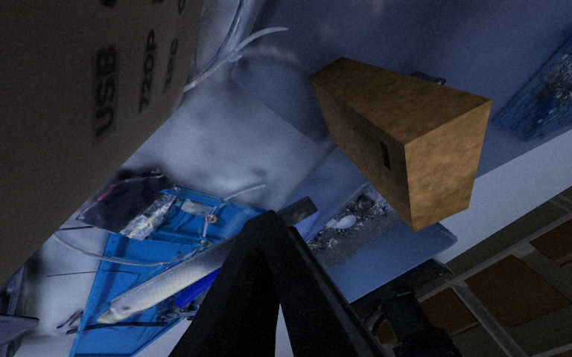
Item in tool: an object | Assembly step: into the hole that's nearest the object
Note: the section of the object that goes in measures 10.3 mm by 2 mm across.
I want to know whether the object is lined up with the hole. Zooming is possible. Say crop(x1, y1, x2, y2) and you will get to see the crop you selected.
crop(260, 80, 430, 250)
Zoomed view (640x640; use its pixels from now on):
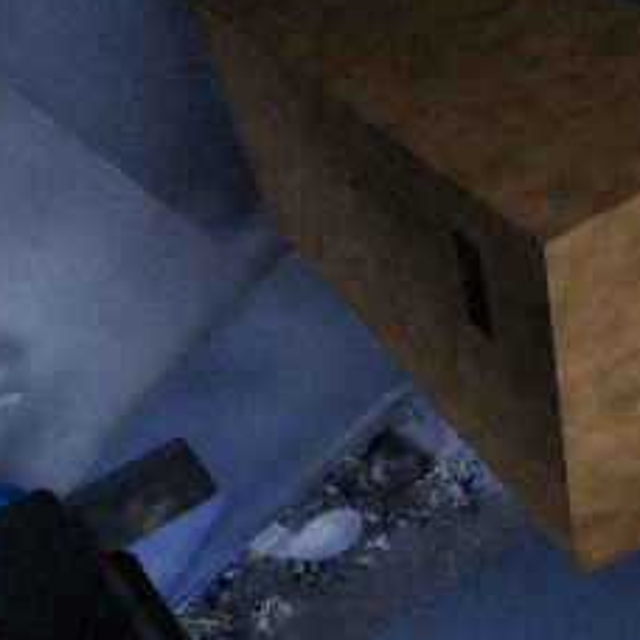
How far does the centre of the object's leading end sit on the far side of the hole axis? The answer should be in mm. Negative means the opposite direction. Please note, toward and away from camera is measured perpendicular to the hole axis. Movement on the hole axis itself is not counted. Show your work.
Leading end at x=203, y=463, hole at x=474, y=288
Gap along the axis ≈ 30.6 mm
Pushed straight in, it lands at x=478, y=323
Its miss has a component of 14.4 px away from the camera
Scale that way ≈ 3.56 px/mm
Offset = 14.4 / 3.56 = 4.0 mm
Answer: 4.0
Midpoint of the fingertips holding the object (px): x=49, y=548
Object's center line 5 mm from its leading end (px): x=161, y=486
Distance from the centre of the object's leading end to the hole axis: 5.1 mm
